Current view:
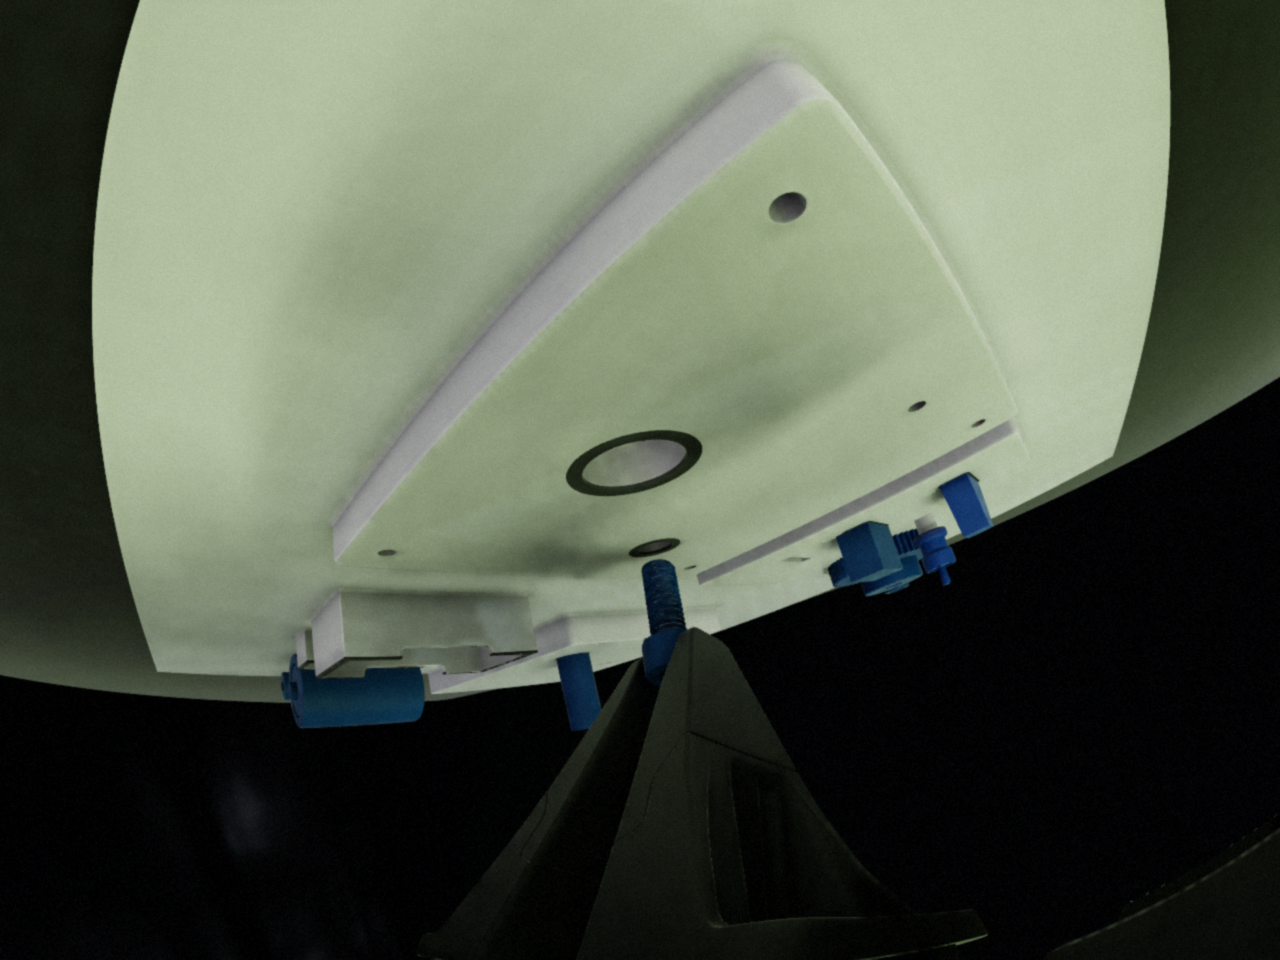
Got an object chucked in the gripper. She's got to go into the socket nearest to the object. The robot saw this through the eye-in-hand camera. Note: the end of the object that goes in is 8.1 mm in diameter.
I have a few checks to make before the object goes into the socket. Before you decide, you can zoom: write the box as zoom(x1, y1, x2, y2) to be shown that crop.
zoom(550, 470, 740, 660)
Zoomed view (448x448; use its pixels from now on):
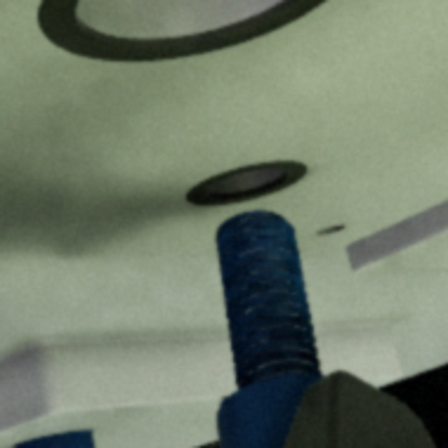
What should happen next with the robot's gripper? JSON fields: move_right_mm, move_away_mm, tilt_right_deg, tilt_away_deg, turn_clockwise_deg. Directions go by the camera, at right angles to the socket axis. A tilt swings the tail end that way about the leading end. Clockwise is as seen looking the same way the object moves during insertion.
{"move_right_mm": 0.4, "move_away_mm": -0.3, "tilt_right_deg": 4, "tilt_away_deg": 22, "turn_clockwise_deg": 0}
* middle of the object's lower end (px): x=255, y=233
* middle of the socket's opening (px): x=246, y=184
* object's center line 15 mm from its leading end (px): x=275, y=358
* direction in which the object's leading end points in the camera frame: [-0.11, -0.70, 0.71]
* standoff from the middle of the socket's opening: 5.2 mm
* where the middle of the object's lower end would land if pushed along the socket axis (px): x=243, y=186
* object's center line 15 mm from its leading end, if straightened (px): x=290, y=375
